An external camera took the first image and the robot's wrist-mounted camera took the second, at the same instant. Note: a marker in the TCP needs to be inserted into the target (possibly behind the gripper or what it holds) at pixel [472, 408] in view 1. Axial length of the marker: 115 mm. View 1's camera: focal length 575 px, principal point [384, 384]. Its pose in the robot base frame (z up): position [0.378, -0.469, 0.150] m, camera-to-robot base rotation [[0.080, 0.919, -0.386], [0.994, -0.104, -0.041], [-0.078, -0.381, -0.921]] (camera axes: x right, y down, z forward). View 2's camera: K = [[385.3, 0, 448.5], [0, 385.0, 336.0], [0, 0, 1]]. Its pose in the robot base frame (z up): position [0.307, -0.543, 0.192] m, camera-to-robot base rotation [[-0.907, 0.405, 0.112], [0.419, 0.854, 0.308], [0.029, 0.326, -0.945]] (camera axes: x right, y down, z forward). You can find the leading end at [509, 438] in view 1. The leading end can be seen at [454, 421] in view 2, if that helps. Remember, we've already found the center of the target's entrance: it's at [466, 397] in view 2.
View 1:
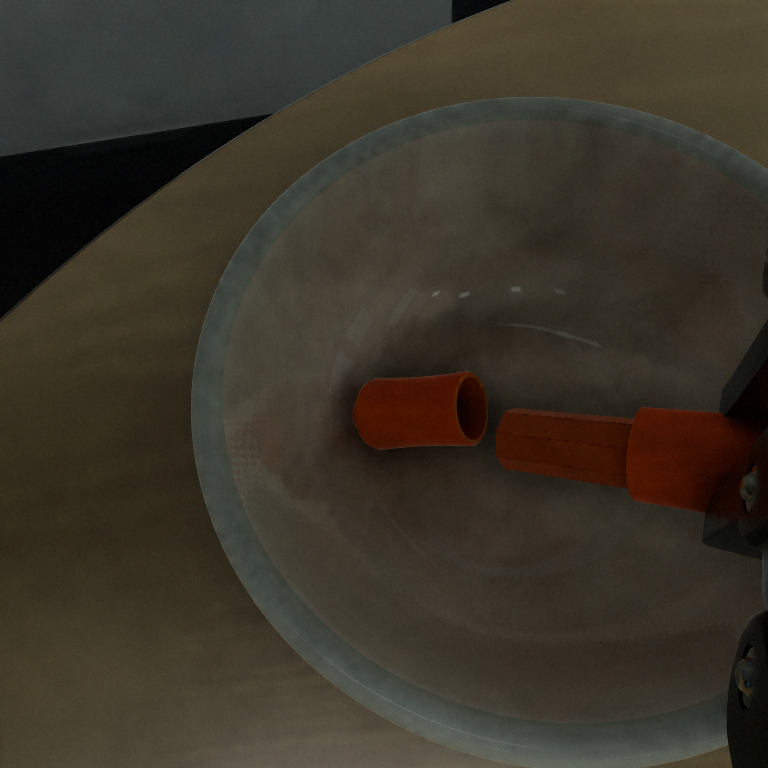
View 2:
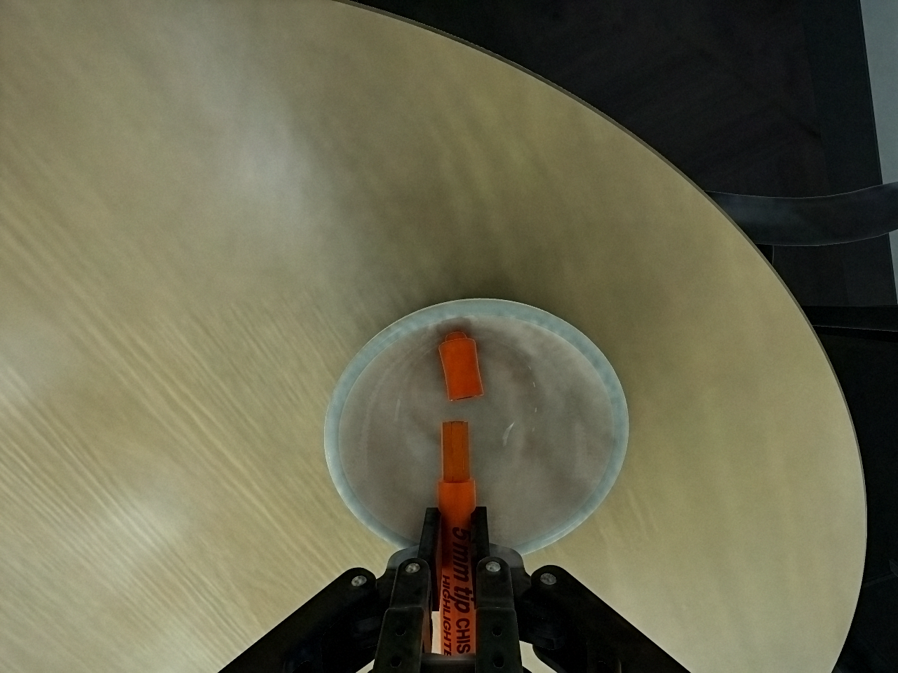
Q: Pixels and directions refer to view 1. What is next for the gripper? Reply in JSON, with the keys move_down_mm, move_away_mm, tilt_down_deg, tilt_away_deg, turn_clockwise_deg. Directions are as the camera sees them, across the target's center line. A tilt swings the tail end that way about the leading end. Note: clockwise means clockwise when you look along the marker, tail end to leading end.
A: {"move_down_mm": -7.1, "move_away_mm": 3.4, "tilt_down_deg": -8, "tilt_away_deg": 3, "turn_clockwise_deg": 0}
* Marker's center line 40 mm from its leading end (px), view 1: [718, 463]
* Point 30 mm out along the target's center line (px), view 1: [603, 400]
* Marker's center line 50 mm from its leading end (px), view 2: [457, 531]
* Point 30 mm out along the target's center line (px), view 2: [477, 459]
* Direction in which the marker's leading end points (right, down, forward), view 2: [-0.03, -0.98, 0.19]
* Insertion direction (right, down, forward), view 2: [-0.17, -0.97, 0.19]
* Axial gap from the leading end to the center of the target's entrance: 10.5 mm
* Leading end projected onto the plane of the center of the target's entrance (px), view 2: [450, 400]
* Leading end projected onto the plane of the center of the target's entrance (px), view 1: [466, 439]
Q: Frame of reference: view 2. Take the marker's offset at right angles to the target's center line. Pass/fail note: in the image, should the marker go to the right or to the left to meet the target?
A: To the right
